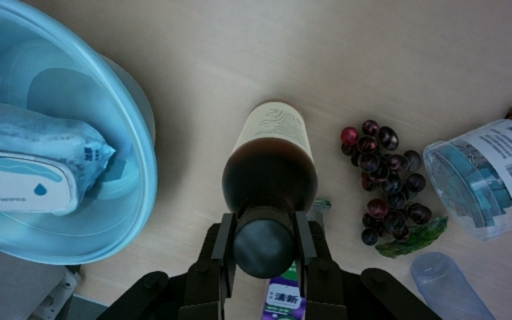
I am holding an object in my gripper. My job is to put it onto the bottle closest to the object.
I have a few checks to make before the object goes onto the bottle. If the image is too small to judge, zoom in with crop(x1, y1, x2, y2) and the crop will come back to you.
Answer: crop(190, 140, 310, 260)
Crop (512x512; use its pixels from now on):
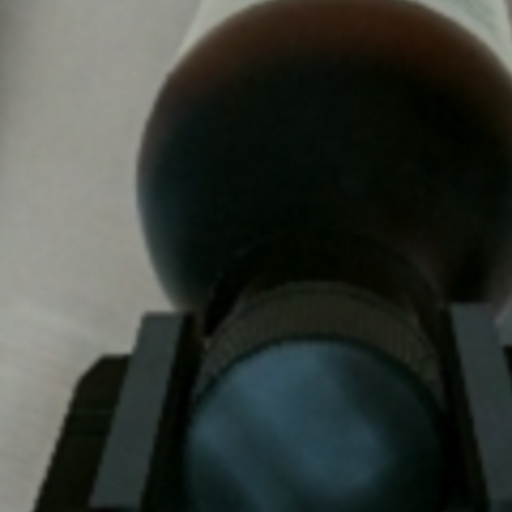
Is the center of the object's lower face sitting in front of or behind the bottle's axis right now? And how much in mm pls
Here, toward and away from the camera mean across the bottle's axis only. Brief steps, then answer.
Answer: Leading end at (319, 402), bottle at (325, 333)
Gap along the axis ≈ 13.5 mm
Pushed straight on, it lands at (325, 334)
Its miss has a component of 1.2 px away from the viewer
Scale that way ≈ 6.2 px/mm
Offset = 1.2 / 6.2 = 0.2 mm
Answer: 0.2 mm behind
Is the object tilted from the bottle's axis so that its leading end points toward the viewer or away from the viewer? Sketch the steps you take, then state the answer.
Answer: If it were straight, the object would be seen about 40° from end-on
It's seen about 24° from end-on
Its tail end leans 40 - 24 = 16° toward the viewer, so its leading end points away from the viewer
Answer: Away
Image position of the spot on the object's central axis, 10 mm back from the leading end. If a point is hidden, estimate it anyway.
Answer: (318, 439)
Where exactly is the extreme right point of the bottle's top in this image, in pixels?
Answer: (447, 346)
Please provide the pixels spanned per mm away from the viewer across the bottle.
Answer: 6.2
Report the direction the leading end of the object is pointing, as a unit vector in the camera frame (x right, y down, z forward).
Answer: [0.05, -0.15, 0.99]
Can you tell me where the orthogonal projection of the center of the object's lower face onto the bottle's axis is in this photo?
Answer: (318, 401)
